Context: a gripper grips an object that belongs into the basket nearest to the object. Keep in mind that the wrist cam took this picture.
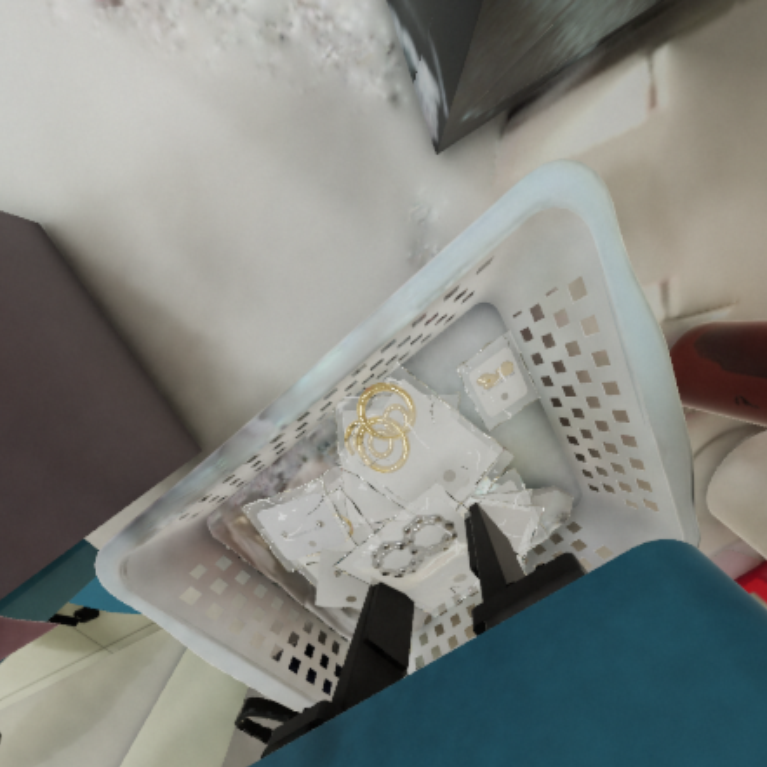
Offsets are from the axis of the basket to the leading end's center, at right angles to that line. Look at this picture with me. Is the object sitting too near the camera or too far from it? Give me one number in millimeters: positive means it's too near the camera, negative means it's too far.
+9.5 mm
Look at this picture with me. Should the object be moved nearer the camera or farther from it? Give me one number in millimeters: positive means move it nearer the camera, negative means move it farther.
-9.5 mm
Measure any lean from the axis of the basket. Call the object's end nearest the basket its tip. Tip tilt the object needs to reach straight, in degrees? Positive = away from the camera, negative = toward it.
+16°
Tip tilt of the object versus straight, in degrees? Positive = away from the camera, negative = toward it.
-16°
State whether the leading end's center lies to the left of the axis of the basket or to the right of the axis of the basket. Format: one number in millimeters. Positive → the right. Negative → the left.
+2.4
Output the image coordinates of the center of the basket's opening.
(433, 565)
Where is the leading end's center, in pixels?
(438, 563)
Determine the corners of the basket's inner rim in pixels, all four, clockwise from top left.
(105, 574), (578, 176), (690, 557), (370, 737)
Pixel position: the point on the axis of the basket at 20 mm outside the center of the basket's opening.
(440, 589)
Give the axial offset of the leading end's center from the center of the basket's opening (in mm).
13.5 mm
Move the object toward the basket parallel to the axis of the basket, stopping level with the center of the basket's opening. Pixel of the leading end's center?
(434, 548)
